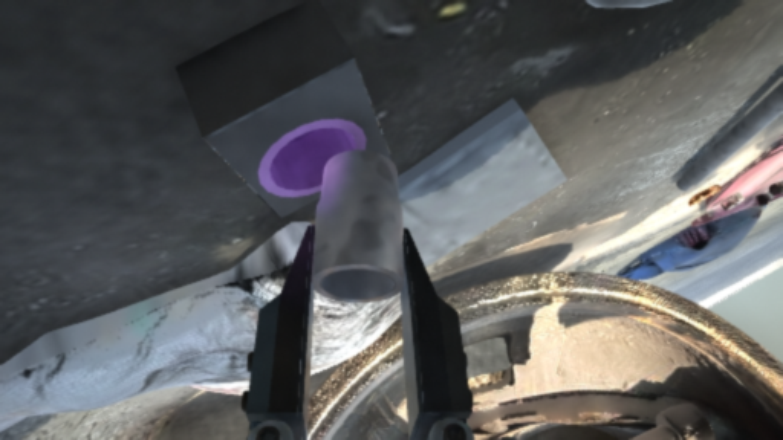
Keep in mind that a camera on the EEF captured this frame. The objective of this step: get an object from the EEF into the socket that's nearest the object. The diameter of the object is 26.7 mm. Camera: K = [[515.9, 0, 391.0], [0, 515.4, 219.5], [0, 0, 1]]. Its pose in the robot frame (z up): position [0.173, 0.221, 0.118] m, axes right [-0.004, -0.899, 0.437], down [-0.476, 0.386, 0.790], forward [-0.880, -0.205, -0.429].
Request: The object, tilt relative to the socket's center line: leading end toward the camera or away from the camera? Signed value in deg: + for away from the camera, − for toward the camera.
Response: 7.8
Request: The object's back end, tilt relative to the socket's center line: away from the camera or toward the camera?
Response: Toward
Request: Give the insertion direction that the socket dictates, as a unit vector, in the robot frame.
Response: [0.00, 0.00, -1.00]
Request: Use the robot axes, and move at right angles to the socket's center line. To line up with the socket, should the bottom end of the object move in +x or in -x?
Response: -x
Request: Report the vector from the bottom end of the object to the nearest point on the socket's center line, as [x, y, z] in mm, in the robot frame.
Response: [-2.6, 11.5, 0.0]
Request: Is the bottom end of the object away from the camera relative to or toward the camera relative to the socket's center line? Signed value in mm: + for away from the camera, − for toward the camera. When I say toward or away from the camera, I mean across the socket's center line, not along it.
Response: -1
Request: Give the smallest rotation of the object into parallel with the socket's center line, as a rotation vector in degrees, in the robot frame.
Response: [25, -3, 0]
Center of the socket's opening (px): [314, 160]
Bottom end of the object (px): [360, 172]
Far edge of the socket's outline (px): [326, 182]
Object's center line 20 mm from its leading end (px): [359, 225]
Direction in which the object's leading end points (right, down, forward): [-0.01, -0.85, 0.52]
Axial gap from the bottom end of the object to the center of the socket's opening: 13 mm
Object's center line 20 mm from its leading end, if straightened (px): [387, 221]
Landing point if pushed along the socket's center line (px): [344, 144]
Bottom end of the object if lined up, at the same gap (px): [329, 190]
